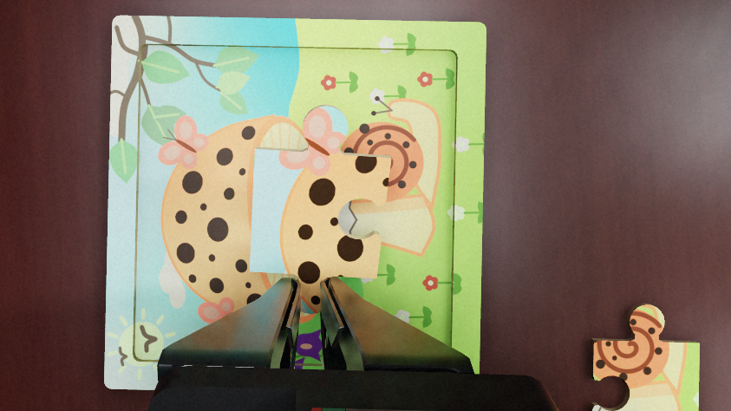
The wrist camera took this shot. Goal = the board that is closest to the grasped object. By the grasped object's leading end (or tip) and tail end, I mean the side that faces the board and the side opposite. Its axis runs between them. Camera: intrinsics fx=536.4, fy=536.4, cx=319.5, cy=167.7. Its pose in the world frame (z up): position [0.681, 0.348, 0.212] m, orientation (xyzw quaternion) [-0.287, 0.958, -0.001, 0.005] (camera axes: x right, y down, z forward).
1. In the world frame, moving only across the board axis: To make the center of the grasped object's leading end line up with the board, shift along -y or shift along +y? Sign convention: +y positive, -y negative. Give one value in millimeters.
5.3
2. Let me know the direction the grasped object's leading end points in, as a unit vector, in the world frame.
[0.20, -0.24, -0.95]
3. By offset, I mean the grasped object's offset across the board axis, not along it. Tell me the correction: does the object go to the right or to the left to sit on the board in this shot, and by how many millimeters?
To the left, 9.4 millimeters
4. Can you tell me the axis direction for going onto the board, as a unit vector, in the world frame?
[0.00, 0.00, -1.00]
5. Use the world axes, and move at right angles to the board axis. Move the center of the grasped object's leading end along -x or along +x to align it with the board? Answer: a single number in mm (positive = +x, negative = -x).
7.7
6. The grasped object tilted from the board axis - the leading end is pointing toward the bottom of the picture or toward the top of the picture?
up
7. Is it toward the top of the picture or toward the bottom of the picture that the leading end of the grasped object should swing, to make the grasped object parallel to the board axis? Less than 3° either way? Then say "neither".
down
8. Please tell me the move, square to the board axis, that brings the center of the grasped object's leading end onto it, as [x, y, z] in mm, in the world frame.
[7.7, 5.3, 0.0]
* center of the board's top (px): [295, 205]
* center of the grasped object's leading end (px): [318, 213]
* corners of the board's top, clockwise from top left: [140, 44], [457, 50], [450, 368], [133, 360]
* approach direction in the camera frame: [0.01, 0.00, 1.00]
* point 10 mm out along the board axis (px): [293, 207]
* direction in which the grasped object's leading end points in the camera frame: [-0.03, -0.31, 0.95]
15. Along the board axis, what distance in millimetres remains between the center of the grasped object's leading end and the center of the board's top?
Unclear when looking along the axis: roughly 38 to 60 mm. A side view would settle it.
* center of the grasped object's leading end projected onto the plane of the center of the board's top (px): [319, 205]
